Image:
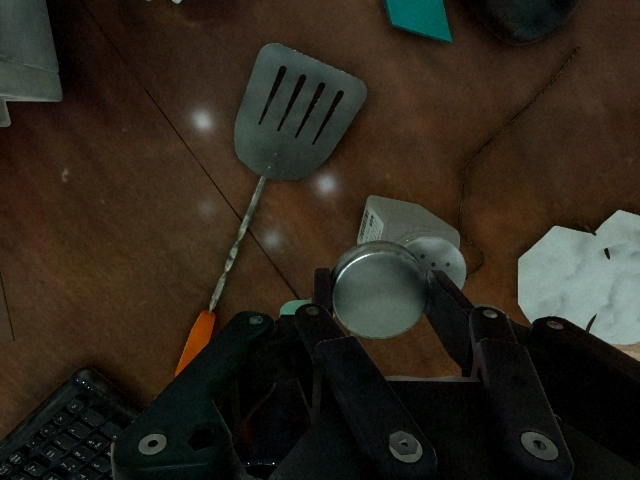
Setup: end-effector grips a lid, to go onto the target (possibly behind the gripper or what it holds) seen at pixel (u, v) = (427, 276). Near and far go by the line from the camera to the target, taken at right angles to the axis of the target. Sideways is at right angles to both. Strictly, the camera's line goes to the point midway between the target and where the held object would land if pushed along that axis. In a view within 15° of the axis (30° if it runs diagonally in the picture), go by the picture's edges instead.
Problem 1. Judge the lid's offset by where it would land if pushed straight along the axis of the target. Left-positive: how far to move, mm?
-23.5 mm
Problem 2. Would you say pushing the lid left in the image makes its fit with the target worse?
Yes
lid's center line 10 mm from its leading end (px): (380, 295)
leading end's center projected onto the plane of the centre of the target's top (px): (372, 273)
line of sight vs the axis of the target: 28 degrees
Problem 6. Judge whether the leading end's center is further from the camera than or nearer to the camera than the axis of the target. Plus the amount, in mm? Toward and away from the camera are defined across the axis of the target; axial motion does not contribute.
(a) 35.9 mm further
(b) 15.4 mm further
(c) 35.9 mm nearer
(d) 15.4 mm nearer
d
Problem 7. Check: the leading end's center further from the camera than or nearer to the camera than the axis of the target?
nearer
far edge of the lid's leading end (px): (398, 322)
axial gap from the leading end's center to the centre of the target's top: 14.6 mm
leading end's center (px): (376, 285)
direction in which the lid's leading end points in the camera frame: [-0.01, -0.31, 0.95]
